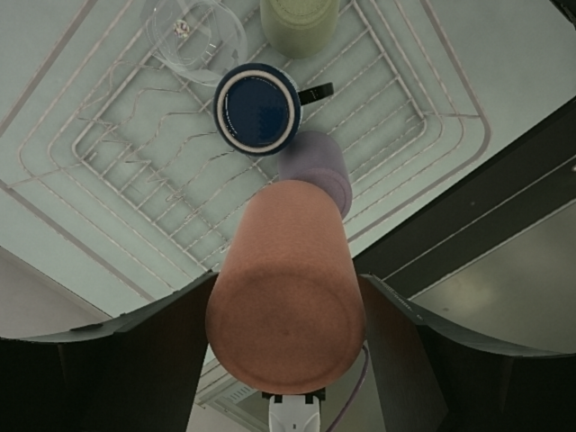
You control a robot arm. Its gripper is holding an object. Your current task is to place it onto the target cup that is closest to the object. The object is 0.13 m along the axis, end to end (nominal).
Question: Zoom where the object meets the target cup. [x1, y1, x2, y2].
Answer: [100, 92, 440, 432]
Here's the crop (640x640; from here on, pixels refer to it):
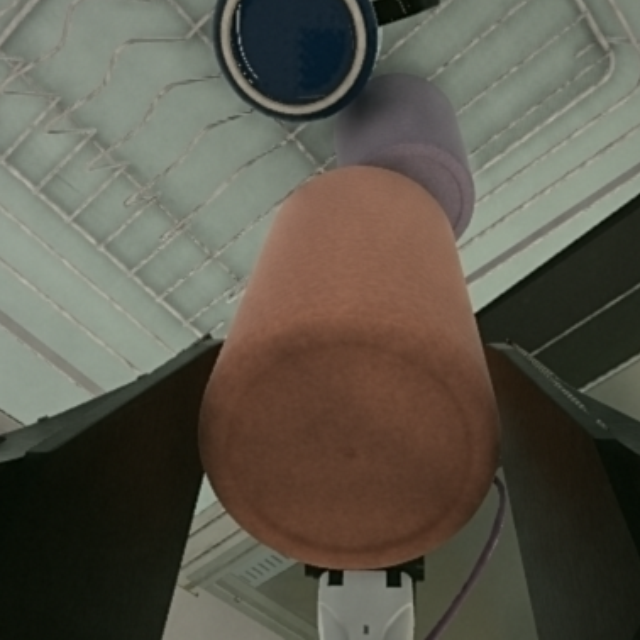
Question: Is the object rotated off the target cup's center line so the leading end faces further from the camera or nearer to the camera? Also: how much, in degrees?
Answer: Further, 9 degrees
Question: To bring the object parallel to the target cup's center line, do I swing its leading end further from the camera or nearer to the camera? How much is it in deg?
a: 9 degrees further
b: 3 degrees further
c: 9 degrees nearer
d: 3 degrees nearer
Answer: c
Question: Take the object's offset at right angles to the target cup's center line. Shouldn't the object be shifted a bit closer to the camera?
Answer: Yes
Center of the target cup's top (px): (410, 206)
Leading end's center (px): (360, 260)
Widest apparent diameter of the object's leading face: 190 px
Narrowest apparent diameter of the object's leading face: 180 px
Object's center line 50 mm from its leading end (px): (357, 304)
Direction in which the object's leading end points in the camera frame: [0.03, -0.26, 0.96]
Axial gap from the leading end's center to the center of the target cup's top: 13.1 mm
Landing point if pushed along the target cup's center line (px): (361, 248)
